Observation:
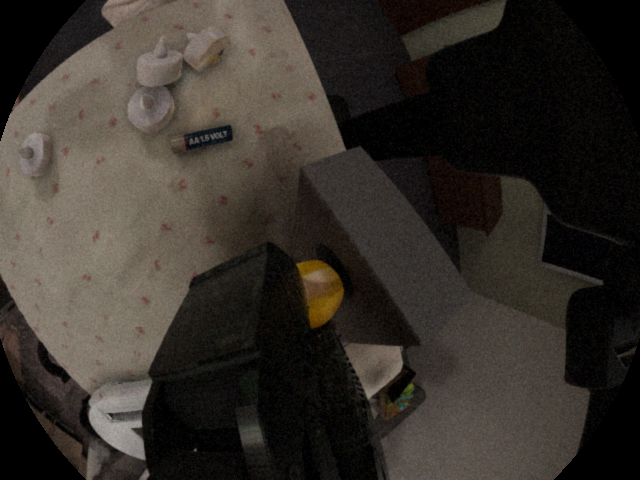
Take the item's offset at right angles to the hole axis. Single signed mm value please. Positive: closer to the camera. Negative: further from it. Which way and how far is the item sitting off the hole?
10

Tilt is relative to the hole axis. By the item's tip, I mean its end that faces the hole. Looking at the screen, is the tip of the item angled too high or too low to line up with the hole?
Too high

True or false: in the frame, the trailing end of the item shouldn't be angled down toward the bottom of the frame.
True
